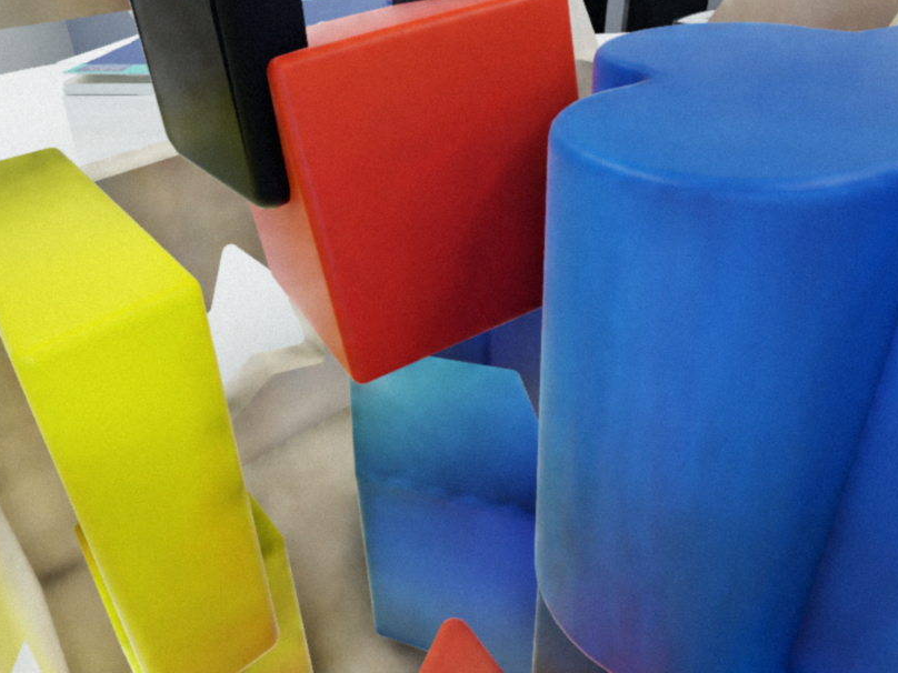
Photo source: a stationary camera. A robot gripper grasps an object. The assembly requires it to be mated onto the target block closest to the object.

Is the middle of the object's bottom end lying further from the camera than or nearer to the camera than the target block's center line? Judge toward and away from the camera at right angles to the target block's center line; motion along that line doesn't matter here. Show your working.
Bottom at (417, 281), target block at (439, 415)
Gap along the axis ≈ 29.9 mm
Pushed straight on, it lands at (426, 455)
Its miss has a component of 39.4 px nearer to the camera
Scale that way ≈ 4.97 px/mm
Offset = 39.4 / 4.97 = 7.9 mm
Final answer: nearer
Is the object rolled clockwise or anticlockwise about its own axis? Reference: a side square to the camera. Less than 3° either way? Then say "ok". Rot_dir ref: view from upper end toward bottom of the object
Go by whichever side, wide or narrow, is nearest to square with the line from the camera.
anticlockwise
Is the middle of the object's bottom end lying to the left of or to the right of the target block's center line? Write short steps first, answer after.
Bottom at (417, 281), target block at (439, 415)
Gap along the axis ≈ 29.9 mm
Pushed straight on, it lands at (426, 455)
Its miss has a component of 14.2 px to the left
Scale that way ≈ 6.73 px/mm
Offset = 14.2 / 6.73 = 2.1 mm
Final answer: left
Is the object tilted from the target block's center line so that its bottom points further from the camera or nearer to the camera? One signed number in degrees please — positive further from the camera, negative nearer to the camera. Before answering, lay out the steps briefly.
If it were straight, the object would be seen about 57° from end-on
It's seen about 61° from end-on
Its upper end leans 61 - 57 = 4° further from the camera, so its bottom points nearer to the camera
Final answer: -4
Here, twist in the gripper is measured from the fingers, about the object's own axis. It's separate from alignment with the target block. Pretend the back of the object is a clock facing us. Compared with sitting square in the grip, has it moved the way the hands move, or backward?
It has moved the way the hands move, 13°.
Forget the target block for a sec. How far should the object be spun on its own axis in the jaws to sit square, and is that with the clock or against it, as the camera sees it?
13 degrees against the clock
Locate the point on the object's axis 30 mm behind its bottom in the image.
(370, 30)
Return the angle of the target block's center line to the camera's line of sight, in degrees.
46°
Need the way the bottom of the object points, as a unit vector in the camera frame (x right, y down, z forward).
[0.20, 0.88, 0.42]
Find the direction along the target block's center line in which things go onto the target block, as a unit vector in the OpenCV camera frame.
[0.09, 0.87, 0.49]
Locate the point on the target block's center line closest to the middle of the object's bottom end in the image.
(433, 248)
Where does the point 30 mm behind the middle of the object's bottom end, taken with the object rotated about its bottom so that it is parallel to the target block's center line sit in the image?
(405, 27)
